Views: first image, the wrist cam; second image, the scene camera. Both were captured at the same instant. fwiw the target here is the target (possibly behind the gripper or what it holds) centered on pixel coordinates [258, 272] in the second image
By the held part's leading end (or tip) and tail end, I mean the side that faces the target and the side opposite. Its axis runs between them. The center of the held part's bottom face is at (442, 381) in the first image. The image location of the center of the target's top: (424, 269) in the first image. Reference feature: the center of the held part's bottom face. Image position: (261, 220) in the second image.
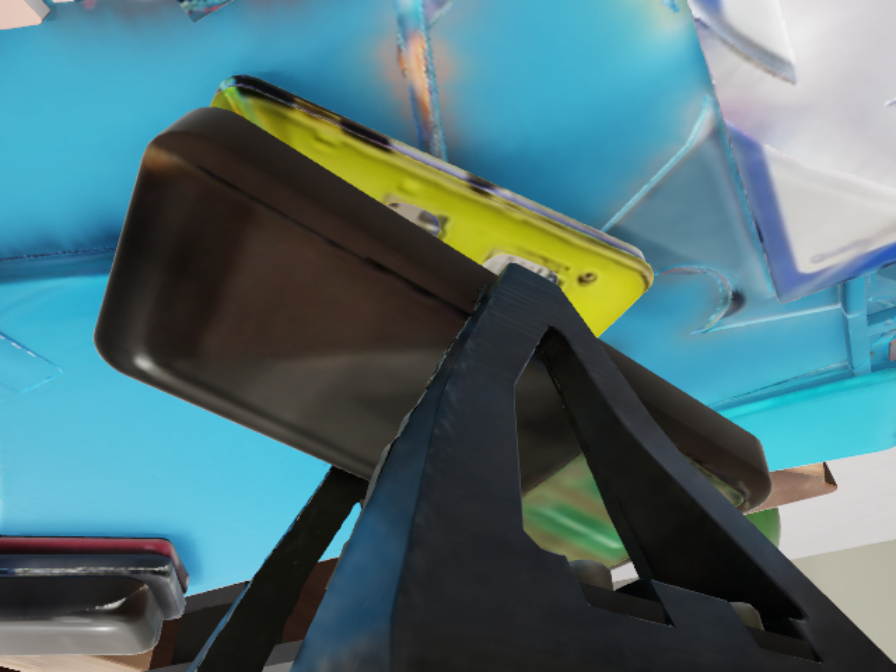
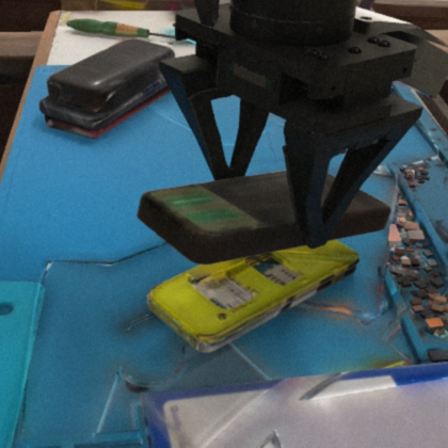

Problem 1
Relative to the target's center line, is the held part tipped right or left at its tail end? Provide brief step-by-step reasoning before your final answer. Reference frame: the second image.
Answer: Leading end at (261, 220)
10 mm back along its center line: (265, 203)
If it were straight, that would be at (263, 204)
The difference has a component of 2.4 px right
At about 1.9 px/mm, that's 2.4 / 1.9 = 1.3 mm
Its tail end leans asin(1.3 / 10) = 7° that way, so its leading end points left
So: Right
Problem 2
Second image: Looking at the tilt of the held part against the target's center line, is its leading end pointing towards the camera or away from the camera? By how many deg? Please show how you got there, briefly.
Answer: If it were straight, the held part would be seen about 57° from end-on
It's seen about 67° from end-on
Its tail end leans 67 - 57 = 10° away from the camera, so its leading end points towards the camera
So: 10° towards
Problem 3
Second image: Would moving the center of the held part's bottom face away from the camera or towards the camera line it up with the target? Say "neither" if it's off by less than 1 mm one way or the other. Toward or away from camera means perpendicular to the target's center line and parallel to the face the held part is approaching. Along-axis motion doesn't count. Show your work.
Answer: The second image: leading end at (261, 220), target at (258, 272)
The first image: leading end at (442, 381), target at (424, 269)
Let g be the gap along the axis, d the offset away from the second image's camera, and s the offset to the right in the second image
s ≈ -0.3 mm
In the second image it looks 27.9 mm out along the axis: 0.8 g + 0.6 d = 27.9
In the first image it looks 2.6 mm across the axis (right is positive): -0.97 d - 0.26 s = 2.6
Solving: g = 36.8 mm, d = -2.6 mm
So: Away
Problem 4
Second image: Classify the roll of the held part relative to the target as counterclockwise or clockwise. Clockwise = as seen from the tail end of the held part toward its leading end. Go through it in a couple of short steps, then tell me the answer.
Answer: Across its leading end, its midline runs from (224, 195) to (303, 247)
Matched to the target, that would run from (221, 196) to (307, 246)
So it's rolled about 4° clockwise
So: Clockwise
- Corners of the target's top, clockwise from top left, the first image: (216, 82), (666, 272), (551, 384), (164, 266)
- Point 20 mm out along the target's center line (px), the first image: (427, 326)
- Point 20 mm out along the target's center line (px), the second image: (260, 243)
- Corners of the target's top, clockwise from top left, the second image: (144, 289), (297, 215), (364, 255), (209, 343)
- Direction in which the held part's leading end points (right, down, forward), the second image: [-0.16, 0.90, 0.40]
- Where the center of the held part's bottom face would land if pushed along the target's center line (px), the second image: (257, 275)
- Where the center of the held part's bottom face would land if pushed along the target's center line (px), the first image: (434, 268)
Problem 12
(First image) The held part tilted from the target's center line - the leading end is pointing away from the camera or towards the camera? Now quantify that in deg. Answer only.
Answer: 5° away
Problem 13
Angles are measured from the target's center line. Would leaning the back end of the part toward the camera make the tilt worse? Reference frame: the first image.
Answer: Yes
